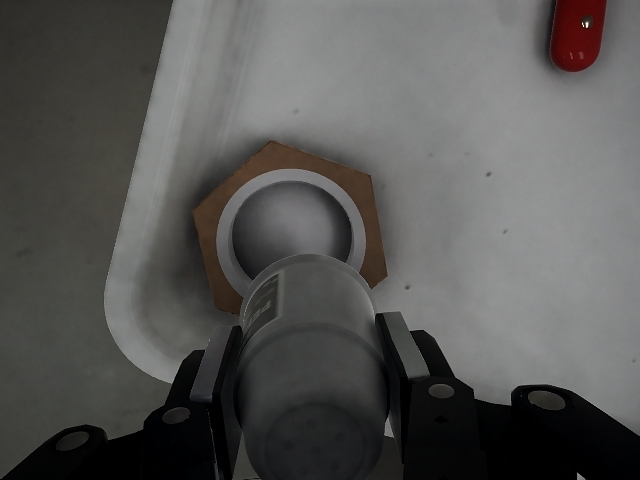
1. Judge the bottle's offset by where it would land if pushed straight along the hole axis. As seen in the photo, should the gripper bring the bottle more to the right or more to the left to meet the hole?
It should bring it more to the left.
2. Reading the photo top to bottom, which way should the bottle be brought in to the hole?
Toward the top
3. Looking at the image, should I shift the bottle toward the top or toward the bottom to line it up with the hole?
Shift it toward the top of the image.
